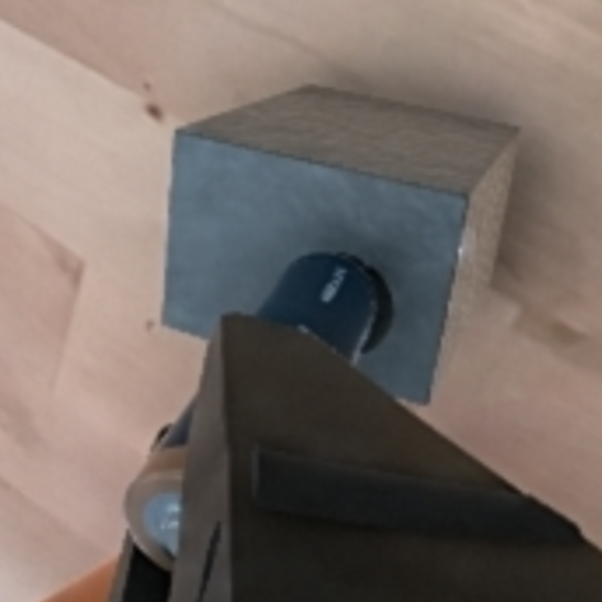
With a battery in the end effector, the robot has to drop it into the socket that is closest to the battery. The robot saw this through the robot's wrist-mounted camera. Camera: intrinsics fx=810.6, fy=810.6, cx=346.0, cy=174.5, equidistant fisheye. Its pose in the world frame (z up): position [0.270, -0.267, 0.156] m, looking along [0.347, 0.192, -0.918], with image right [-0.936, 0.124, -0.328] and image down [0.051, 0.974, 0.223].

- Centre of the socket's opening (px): (340, 305)
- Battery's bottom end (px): (327, 297)
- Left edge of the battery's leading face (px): (279, 292)
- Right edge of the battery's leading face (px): (378, 301)
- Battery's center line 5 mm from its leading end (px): (318, 313)
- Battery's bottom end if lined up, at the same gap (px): (331, 314)
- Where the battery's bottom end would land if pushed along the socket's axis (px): (336, 288)
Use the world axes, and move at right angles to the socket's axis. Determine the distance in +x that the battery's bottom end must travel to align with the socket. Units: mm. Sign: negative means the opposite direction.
0
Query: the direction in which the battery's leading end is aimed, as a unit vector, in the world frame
[0.09, -0.09, -0.99]
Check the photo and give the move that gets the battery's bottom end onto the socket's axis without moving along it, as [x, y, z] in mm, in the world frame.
[-0.2, 2.6, 0.0]
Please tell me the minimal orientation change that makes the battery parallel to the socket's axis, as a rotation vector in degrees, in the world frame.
[5, 5, 0]
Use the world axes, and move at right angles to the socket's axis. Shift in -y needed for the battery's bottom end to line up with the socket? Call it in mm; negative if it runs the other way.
-3
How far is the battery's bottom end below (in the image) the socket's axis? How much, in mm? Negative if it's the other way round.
-3
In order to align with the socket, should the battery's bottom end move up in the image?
No
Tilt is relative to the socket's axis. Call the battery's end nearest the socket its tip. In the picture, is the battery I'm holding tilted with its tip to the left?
Yes
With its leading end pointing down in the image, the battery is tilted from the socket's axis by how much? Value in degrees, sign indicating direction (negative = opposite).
-4
